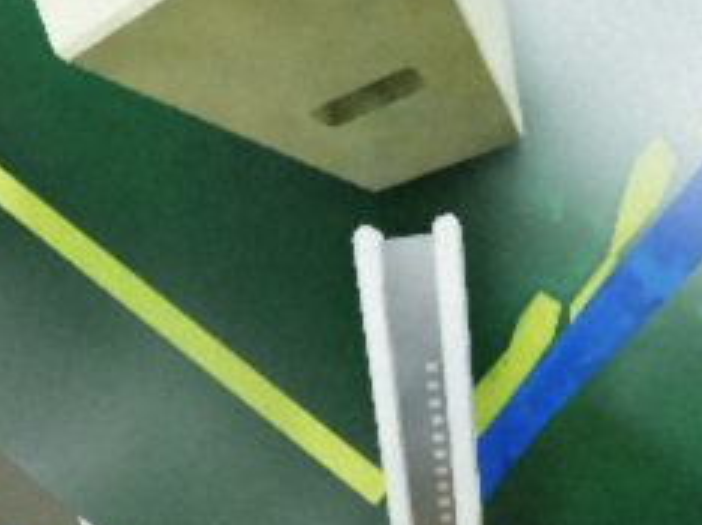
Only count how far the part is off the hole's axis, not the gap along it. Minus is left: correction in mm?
-1.6 mm
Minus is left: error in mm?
1.6 mm
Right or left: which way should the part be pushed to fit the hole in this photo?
It should be pushed to the left.
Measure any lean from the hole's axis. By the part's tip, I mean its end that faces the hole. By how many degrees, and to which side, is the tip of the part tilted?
7° to the right
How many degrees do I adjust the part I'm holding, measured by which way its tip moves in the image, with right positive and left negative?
-7°
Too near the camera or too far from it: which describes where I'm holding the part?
Too near the camera.
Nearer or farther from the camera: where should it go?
farther
